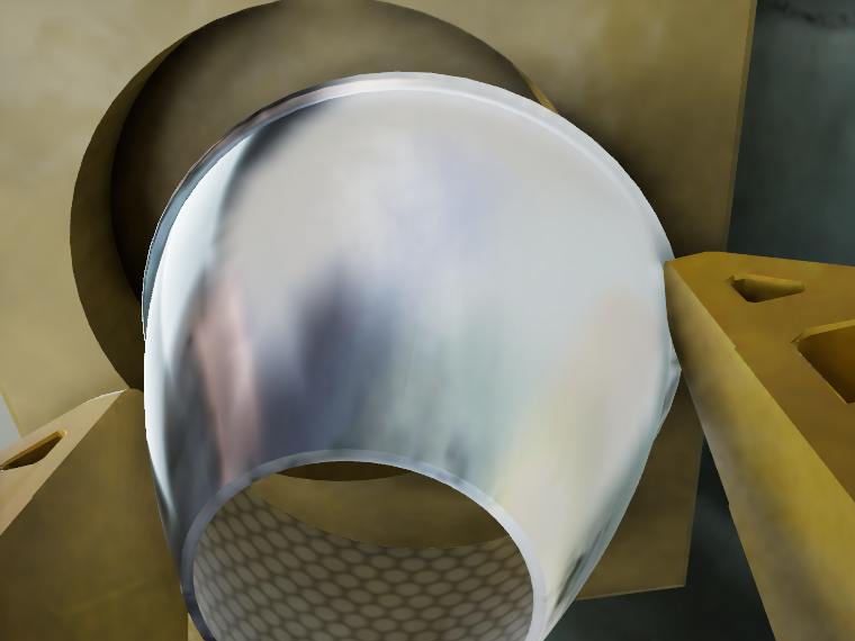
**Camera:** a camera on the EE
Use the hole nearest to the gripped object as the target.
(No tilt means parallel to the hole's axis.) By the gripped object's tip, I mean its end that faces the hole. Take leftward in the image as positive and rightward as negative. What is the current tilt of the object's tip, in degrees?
-8°

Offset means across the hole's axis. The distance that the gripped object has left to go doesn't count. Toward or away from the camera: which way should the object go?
Toward the camera

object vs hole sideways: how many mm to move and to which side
8.9 mm, left

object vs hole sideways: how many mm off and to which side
8.9 mm, right

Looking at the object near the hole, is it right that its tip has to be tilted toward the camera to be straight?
Yes

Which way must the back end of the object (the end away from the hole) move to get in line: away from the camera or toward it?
Away from the camera
